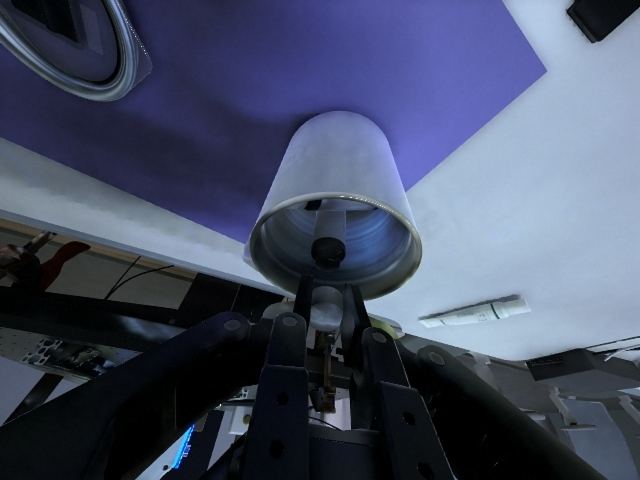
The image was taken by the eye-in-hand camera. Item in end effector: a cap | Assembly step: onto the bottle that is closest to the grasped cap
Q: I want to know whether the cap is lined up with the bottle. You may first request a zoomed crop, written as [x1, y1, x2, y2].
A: [270, 230, 390, 350]
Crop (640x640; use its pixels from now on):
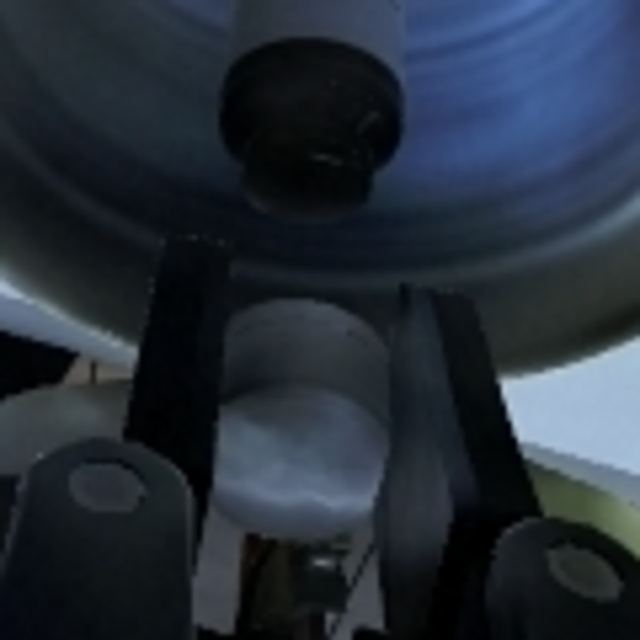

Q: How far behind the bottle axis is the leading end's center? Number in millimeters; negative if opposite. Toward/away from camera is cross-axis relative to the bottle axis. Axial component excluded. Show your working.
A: Leading end at [295, 375], bottle at [306, 187]
Gap along the axis ≈ 24.4 mm
Pushed straight on, it lands at [308, 195]
Its miss has a component of 8.4 px away from the viewer
Scale that way ≈ 4.83 px/mm
Offset = 8.4 / 4.83 = 1.7 mm
Answer: 1.7

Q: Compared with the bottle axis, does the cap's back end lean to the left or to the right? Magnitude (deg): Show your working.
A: Leading end at [295, 375]
10 mm back along its center line: [293, 443]
If it were straight, that would be at [289, 464]
The difference has a component of 2.4 px to the right
At about 9.72 px/mm, that's 2.4 / 9.72 = 0.2 mm
Its back end leans asin(0.2 / 10) = 1° that way, so its leading end points to the left
Answer: right, 1 deg

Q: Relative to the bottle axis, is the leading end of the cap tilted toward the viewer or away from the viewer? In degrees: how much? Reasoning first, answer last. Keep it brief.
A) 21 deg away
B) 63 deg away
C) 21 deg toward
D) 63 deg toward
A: If it were straight, the cap would be seen about 62° from end-on
It's seen about 41° from end-on
Its back end leans 62 - 41 = 21° toward the viewer, so its leading end points away from the viewer
Answer: A

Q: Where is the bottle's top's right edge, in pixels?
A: [371, 192]

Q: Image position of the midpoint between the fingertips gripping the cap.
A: [302, 347]

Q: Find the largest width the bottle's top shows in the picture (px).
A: 130 px

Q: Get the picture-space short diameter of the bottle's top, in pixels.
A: 78 px

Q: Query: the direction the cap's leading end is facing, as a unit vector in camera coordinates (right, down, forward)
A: [0.04, -0.43, 0.90]

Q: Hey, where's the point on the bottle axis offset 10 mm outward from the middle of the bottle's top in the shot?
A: [301, 255]

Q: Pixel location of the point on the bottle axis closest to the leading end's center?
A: [293, 367]
